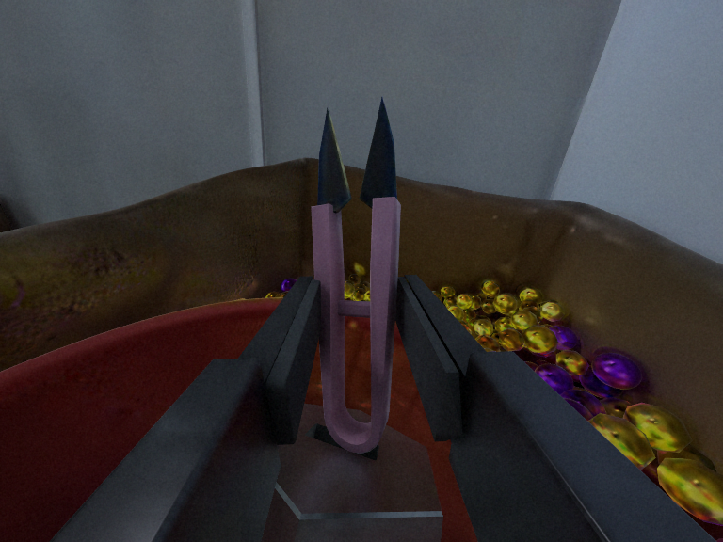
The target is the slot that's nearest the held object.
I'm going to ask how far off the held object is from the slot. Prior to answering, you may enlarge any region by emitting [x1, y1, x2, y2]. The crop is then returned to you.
[120, 100, 560, 540]
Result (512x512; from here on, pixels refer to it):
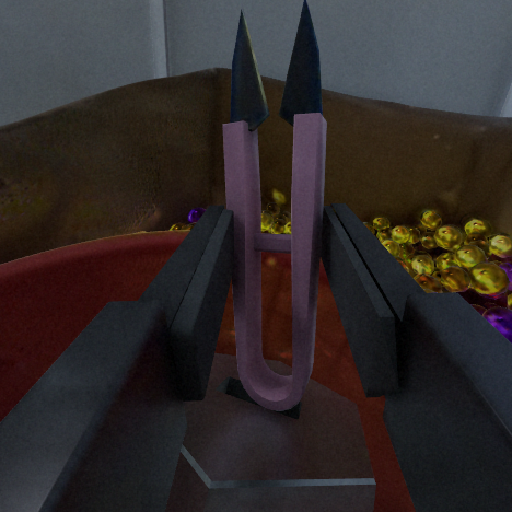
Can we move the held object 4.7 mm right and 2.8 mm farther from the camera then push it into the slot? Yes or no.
No. That move goes the wrong way. Tilt the held object's back end 12 degrees right and 16 degrees farther from the camera, pivoting on its leading end. Twist it 9 degrees counterclockwise, as seen from its back end. Move the held object 4.7 mm left and 2.8 mm farther from the camera. Then slide it straight in.
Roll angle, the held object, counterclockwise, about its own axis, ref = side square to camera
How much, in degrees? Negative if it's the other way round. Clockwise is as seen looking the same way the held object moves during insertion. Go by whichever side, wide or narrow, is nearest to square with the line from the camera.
-22
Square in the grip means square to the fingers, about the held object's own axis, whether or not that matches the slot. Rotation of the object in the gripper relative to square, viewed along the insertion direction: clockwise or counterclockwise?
Clockwise
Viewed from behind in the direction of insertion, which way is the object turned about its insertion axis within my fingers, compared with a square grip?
Clockwise
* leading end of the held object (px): (276, 397)
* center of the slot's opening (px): (259, 395)
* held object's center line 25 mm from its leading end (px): (275, 308)
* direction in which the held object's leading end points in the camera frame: [0.01, 1.00, 0.01]
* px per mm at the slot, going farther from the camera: 1.7
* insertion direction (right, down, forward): [-0.22, 0.94, -0.24]
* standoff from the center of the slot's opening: 1.8 mm
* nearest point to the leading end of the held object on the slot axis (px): (261, 388)
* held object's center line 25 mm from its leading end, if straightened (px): (294, 304)
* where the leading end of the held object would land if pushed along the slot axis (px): (274, 405)
